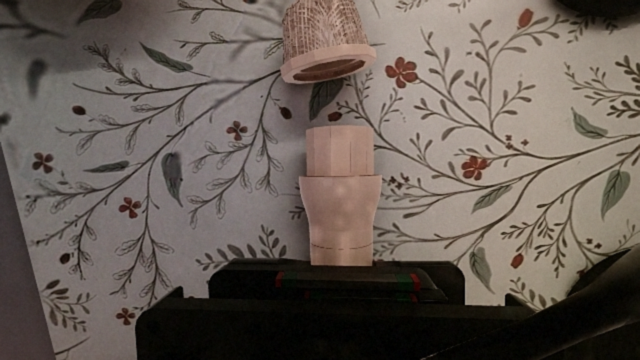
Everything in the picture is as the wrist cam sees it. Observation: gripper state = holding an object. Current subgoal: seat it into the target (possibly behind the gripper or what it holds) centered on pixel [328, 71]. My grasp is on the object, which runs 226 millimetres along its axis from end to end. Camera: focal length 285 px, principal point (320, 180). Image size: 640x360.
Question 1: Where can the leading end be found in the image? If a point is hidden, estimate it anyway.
(339, 130)

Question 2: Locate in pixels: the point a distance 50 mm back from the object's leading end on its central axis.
(340, 220)

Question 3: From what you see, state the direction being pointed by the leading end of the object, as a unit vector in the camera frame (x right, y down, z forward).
[-0.02, -1.00, -0.04]

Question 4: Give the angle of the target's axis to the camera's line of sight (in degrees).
78°

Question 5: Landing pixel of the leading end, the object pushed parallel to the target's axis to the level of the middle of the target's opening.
(328, 70)

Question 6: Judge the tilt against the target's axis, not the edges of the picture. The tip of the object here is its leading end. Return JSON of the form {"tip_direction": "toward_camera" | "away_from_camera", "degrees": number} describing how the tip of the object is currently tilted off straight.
{"tip_direction": "away_from_camera", "degrees": 7}

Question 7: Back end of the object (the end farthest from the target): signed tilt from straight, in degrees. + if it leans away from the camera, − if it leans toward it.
-7°

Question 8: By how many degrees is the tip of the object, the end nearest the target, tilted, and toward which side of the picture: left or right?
9° to the right

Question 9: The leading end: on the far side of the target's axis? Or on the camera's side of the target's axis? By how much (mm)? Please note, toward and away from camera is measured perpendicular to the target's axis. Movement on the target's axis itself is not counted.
Hard to tell from this view: somewhere between 6.0 mm to the camera's side and 4.0 mm to the far side. I'd look again from closer, or from another side.
